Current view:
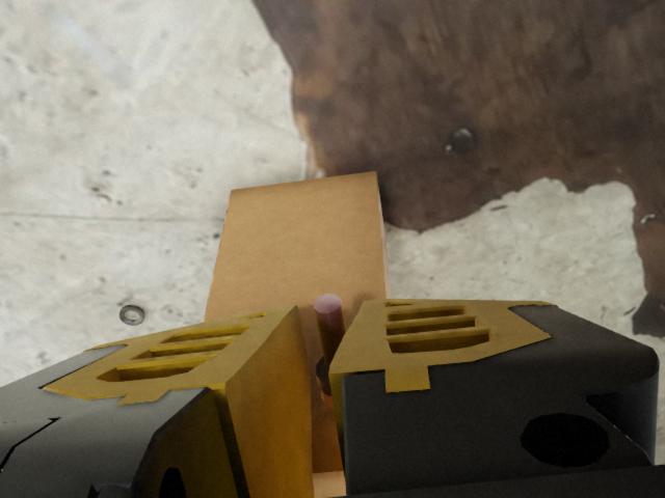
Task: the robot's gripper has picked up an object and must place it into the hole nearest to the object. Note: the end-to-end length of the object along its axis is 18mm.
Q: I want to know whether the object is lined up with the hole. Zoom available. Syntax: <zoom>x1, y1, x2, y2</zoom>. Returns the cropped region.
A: <zoom>260, 280, 420, 440</zoom>
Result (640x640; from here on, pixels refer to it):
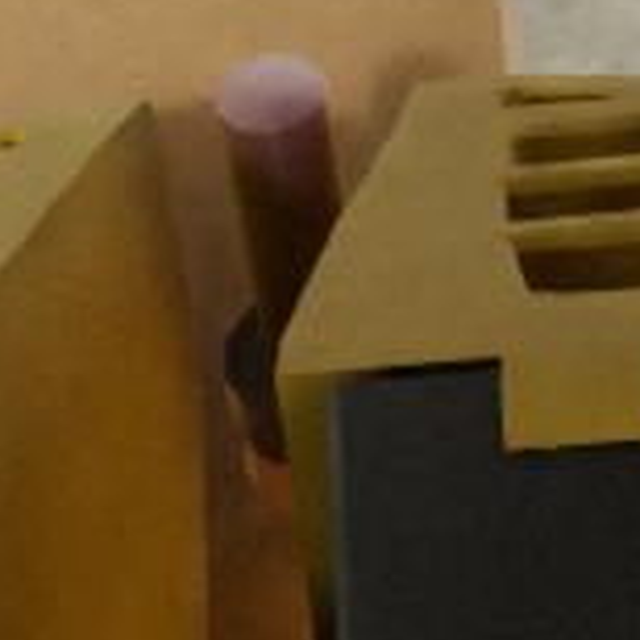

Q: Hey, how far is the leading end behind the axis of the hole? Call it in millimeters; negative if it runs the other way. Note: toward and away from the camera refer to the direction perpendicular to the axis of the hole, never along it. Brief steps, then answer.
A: Leading end at (327, 396), hole at (348, 438)
Gap along the axis ≈ 2.7 mm
Pushed straight in, it lands at (336, 439)
Its miss has a component of 2.3 px away from the viewer
Scale that way ≈ 17.02 px/mm
Offset = 2.3 / 17.02 = 0.1 mm
Answer: 0.1

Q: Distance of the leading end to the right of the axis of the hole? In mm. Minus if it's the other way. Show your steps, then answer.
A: Leading end at (327, 396), hole at (348, 438)
Gap along the axis ≈ 2.7 mm
Pushed straight in, it lands at (336, 439)
Its miss has a component of 12.0 px to the left
Scale that way ≈ 22.87 px/mm
Offset = 12.0 / 22.87 = 0.5 mm
Answer: -0.5

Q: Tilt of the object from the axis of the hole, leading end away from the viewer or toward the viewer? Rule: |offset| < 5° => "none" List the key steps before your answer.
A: If it were straight, the object would be seen about 44° from end-on
It's seen about 41° from end-on
Its back end leans 44 - 41 = 3° toward the viewer, so its leading end points away from the viewer
Answer: none

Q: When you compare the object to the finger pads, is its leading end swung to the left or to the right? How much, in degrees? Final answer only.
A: right, 1°
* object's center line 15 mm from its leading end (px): (276, 151)
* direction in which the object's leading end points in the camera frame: [0.14, 0.76, 0.63]
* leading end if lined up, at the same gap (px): (339, 396)
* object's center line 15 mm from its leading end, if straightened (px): (273, 140)
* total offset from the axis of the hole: 0.5 mm
